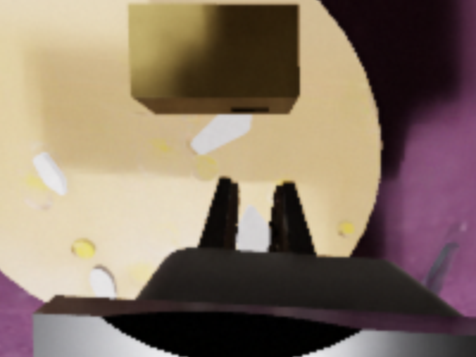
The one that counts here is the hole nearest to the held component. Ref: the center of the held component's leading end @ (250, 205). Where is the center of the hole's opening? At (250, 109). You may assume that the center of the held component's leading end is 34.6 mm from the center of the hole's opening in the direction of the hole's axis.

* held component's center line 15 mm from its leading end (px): (252, 247)
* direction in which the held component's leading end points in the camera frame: [-0.04, -1.00, -0.09]
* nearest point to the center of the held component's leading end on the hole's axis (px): (251, 203)
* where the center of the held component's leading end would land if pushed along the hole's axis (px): (249, 104)
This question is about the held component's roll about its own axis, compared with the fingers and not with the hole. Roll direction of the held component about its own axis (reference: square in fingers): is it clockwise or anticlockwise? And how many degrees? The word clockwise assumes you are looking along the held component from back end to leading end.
Unclear from this view: probably between 29° clockwise and 4° anticlockwise. A closer look or another angle would help.
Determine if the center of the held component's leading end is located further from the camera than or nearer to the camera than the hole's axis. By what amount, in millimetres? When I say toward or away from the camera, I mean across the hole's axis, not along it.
Hard to tell from this view: somewhere between 24.0 mm nearer and 6.0 mm nearer. I'd look again from closer, or from another side.
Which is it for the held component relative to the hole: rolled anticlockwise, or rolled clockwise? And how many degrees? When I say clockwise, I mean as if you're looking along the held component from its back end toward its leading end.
Hard to tell from this view: probably between 28° clockwise and 5° anticlockwise. I'd look again from closer, or from another side.
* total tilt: 2°
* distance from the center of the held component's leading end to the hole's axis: 8.8 mm
